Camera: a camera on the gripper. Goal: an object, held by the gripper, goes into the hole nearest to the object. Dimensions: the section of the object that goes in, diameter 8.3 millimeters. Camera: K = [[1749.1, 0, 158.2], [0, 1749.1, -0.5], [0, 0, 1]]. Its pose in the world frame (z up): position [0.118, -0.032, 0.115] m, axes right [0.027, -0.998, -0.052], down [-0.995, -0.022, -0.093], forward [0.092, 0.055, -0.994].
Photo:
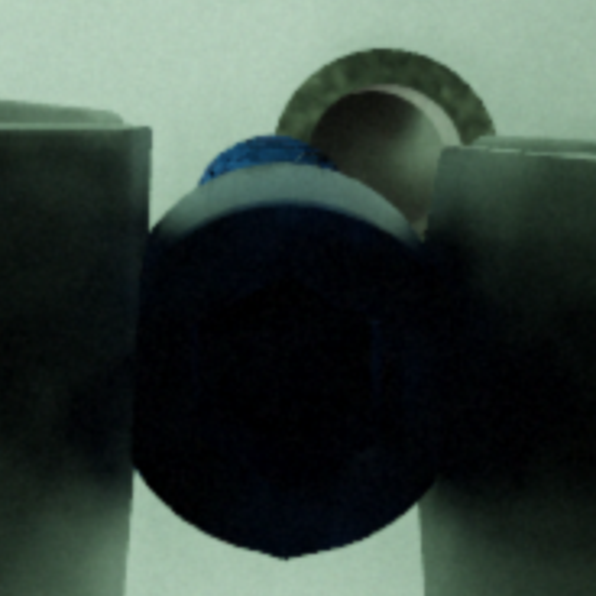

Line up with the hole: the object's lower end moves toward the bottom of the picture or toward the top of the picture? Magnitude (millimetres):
up, 2.6 mm
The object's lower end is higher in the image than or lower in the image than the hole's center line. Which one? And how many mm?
lower, 2.6 mm
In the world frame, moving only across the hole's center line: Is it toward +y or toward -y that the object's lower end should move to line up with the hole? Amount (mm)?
-y, 6.4 mm
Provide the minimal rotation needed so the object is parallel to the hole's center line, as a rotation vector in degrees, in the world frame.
[0, 10, 0]
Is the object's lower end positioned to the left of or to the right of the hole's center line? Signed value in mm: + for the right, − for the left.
-6.5
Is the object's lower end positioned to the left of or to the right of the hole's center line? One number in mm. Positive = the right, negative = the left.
-6.5
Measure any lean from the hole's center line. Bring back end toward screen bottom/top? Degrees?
Toward screen top, 10.1°
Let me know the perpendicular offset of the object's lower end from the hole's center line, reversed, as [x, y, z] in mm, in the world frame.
[2.7, -6.4, 0.0]
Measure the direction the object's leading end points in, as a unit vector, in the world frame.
[0.18, 0.01, -0.98]
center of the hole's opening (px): [385, 162]
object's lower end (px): [271, 212]
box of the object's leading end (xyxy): [191, 132, 352, 292]
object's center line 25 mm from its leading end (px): [280, 351]
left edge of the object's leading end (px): [190, 212]
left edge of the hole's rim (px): [305, 162]
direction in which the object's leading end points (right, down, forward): [0.05, -0.08, 1.00]
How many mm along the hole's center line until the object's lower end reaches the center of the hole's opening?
Can't tell exactly from nearly end-on: roughly 2 to 13 mm. A look from the side would help.
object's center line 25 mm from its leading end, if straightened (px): [279, 231]
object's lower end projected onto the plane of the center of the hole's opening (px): [269, 208]
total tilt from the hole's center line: 10.1°
